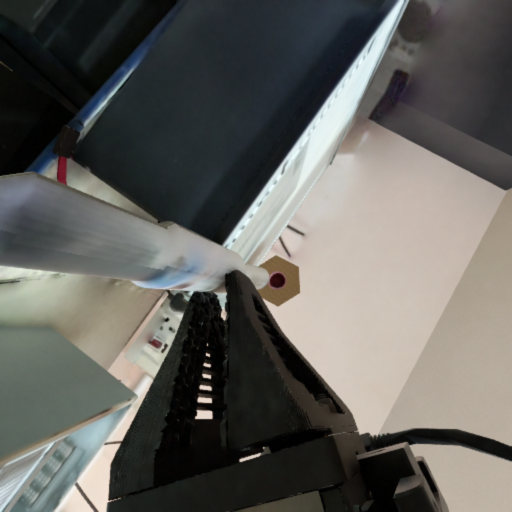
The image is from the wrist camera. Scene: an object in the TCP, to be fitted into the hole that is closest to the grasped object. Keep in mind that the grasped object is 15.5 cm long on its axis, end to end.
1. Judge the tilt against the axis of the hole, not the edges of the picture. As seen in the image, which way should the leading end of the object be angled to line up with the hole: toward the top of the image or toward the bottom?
top
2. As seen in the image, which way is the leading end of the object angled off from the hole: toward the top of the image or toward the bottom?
bottom
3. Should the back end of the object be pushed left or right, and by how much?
Right, 14°
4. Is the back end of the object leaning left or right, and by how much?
Left, 14°
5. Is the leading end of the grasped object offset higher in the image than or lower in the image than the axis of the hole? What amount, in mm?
2 mm higher
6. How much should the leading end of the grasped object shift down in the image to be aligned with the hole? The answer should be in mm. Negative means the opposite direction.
2
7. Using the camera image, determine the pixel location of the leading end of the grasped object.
(258, 278)
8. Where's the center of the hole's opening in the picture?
(276, 280)
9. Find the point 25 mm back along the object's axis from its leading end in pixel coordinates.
(244, 274)
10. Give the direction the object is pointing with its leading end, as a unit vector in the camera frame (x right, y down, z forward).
[0.36, 0.17, 0.92]
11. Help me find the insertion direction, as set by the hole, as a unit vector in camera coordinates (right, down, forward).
[0.12, 0.09, 0.99]
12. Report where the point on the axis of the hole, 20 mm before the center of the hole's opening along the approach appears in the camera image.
(276, 280)
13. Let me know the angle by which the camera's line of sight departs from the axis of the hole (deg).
3
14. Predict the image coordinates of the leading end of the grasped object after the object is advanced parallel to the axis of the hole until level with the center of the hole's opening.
(271, 279)
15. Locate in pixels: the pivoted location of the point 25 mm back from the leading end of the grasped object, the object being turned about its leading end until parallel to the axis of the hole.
(253, 277)
